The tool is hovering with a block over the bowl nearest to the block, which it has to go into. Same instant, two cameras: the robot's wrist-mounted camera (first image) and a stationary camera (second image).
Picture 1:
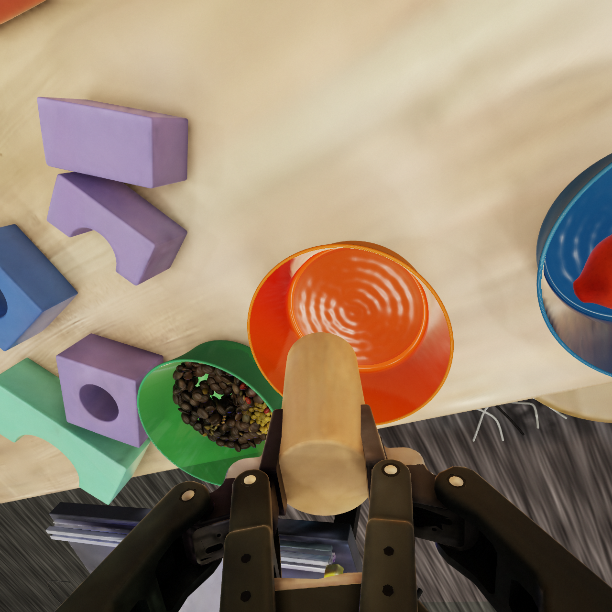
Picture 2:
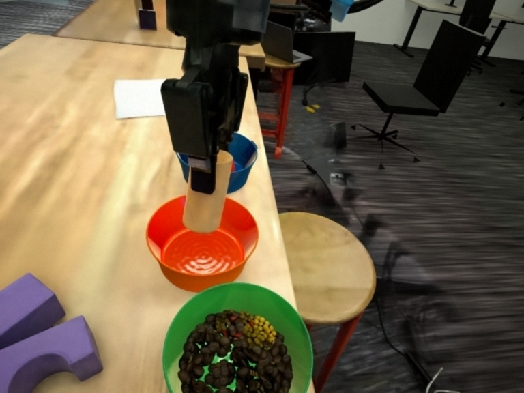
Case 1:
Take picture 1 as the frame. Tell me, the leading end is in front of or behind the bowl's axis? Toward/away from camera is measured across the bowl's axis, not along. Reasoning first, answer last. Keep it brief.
Picture 1: leading end at (321,362), bowl at (343,345)
Picture 2: leading end at (201,222), bowl at (204,229)
Let g be the gap along the axis, d the offset away from picture 1's camera, and s the offset to the right in picture 1
s ≈ -7.9 mm
In picture 1 it looks 12.7 mm out along the axis: 0.54 g + 0.84 d + 0.03 s = 12.7
In picture 2 it looks 6.8 mm out along the axis: 0.68 g - 0.52 d + 0.52 s = 6.8
Solving: g = 18.7 mm, d = 3.4 mm
Answer: Behind
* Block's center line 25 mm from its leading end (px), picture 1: (321,390)
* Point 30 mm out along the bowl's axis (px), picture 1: (332,374)
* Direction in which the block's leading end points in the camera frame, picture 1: [0.05, -0.43, 0.90]
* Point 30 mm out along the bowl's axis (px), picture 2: (204,209)
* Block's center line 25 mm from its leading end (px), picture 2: (204,202)
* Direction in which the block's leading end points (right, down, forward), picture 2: [-0.22, 0.86, 0.47]
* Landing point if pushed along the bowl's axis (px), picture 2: (201,234)
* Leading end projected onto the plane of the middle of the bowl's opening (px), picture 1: (329,344)
